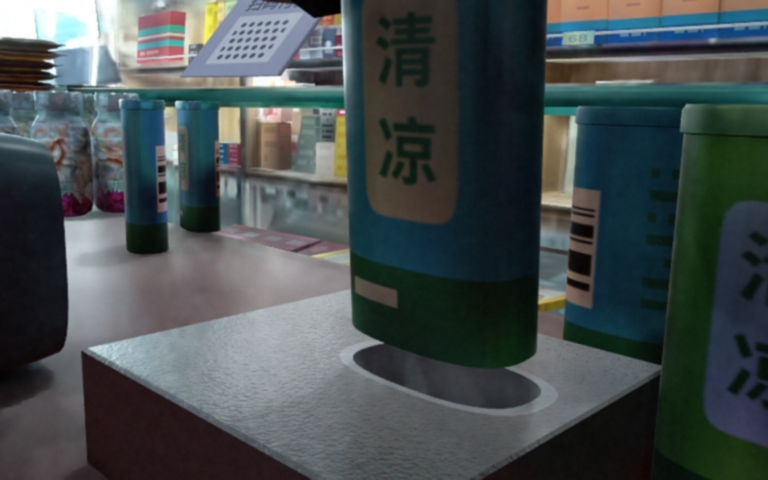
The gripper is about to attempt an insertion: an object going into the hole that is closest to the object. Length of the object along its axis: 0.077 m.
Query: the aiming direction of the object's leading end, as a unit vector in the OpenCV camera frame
[0.02, 0.97, 0.24]
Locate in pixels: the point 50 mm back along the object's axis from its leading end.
[438, 63]
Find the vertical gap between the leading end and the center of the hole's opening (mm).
8.3 mm
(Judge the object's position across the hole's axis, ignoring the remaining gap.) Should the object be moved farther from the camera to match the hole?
Yes
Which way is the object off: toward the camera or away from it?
Toward the camera, 1.6 mm.
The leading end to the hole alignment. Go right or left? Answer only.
Right
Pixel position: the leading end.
[439, 333]
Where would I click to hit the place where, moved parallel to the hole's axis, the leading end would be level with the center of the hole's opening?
[437, 374]
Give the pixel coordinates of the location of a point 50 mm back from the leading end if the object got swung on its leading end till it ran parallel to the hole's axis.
[448, 63]
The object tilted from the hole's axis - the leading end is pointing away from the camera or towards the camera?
Away
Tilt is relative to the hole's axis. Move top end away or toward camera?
away
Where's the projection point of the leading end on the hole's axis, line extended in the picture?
[443, 330]
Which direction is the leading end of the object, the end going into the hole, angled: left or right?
right
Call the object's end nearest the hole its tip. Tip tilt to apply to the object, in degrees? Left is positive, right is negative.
+2°
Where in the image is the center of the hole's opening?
[441, 371]
